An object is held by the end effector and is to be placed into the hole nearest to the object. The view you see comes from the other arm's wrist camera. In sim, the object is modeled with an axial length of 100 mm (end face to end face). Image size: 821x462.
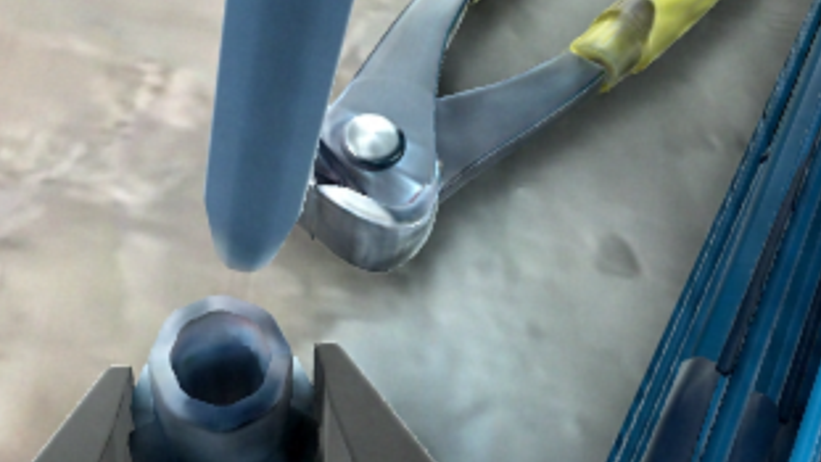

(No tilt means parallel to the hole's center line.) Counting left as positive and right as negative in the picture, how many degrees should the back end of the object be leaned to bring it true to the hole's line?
6°
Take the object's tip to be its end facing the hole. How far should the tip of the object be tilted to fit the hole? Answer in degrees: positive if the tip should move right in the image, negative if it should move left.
+6°
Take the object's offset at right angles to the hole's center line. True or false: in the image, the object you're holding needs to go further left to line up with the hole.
True
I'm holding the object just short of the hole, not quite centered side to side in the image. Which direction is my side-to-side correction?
Leftward.
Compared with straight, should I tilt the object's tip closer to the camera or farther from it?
Farther from the camera.
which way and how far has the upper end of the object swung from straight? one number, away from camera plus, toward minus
+3°
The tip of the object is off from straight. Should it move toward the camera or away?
away
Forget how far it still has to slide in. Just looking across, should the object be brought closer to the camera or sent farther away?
closer
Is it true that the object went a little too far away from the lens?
Yes
